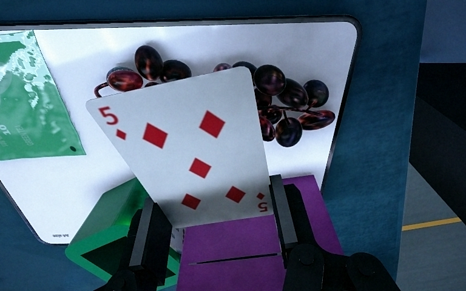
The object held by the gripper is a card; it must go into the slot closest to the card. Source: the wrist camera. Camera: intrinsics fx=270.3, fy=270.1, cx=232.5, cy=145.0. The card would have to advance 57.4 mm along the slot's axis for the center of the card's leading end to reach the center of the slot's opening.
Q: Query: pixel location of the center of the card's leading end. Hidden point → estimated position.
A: x=223, y=221
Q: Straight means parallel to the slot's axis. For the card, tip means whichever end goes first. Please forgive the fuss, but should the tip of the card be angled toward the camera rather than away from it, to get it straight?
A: Yes
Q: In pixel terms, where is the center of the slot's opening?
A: x=236, y=258
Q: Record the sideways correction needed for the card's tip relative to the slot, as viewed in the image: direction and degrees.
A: Left, 4°
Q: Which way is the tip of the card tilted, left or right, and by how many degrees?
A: Right, 4 degrees
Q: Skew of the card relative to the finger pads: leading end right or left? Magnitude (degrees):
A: 0°
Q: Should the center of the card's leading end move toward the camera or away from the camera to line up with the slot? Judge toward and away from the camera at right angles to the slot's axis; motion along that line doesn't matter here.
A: Away
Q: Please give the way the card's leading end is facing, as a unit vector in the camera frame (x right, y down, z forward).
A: [0.20, 0.71, 0.68]
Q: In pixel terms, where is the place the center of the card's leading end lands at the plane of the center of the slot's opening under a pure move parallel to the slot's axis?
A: x=240, y=277
